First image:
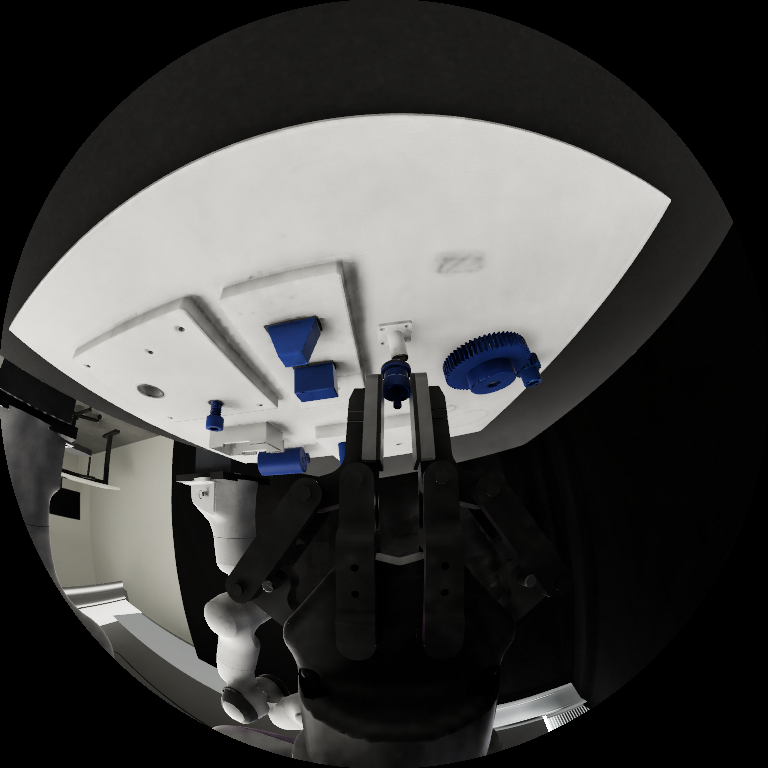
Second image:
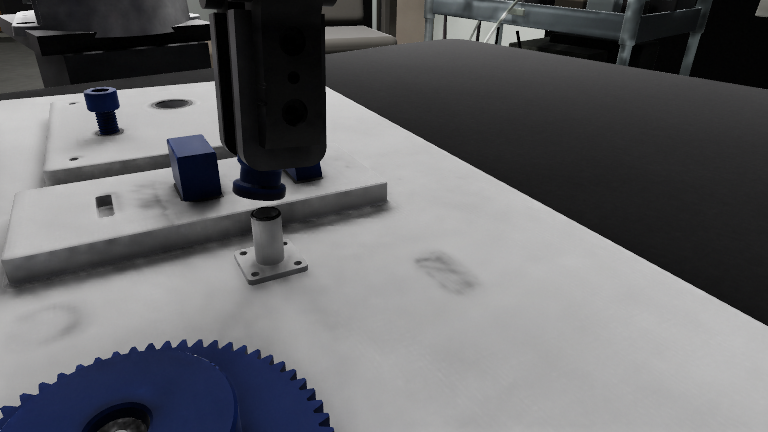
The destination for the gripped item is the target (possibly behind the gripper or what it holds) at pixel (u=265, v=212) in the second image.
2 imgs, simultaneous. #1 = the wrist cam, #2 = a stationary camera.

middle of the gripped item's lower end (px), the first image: [395, 369]
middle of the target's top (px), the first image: [400, 359]
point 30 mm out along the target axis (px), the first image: [411, 418]
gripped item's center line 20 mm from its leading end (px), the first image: [397, 403]
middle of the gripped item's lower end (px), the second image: [259, 194]
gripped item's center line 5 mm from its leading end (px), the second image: [260, 177]
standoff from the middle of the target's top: 4.5 mm
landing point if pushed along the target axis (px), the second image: [260, 208]
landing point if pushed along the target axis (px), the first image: [394, 361]
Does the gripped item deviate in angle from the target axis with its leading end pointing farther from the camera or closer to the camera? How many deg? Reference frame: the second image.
closer, 11°
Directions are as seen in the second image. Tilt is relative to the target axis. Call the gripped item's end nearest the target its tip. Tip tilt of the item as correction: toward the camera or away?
As correction, the tip should be tilted 11° away from the camera.
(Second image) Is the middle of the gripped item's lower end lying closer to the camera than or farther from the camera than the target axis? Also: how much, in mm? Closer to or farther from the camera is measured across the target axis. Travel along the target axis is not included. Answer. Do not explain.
farther, 2.7 mm
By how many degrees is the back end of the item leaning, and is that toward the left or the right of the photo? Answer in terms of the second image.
11°, toward the right.
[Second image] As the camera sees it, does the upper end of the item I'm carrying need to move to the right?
No
